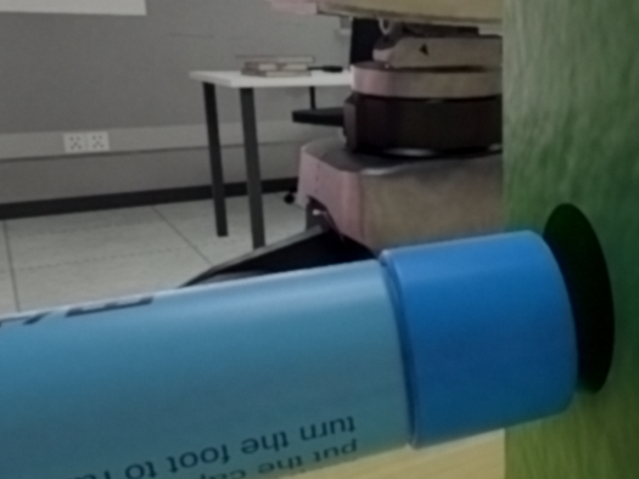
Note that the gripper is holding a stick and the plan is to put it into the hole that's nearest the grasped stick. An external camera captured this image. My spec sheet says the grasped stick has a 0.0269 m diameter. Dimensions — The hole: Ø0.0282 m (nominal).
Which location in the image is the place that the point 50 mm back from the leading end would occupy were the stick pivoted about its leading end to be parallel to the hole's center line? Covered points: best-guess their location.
[135, 379]

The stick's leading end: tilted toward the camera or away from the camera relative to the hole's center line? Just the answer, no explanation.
Toward

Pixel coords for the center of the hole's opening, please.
[572, 298]

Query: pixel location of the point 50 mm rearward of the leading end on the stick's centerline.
[139, 400]

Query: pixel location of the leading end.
[543, 321]

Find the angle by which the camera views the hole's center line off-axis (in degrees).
69°

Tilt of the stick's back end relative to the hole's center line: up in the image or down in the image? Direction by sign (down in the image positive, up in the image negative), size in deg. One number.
3

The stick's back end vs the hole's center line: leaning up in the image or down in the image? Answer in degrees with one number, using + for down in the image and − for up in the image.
3

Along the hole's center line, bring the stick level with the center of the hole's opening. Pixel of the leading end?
[572, 317]

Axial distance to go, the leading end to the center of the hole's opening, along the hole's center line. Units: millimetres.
4.4 mm
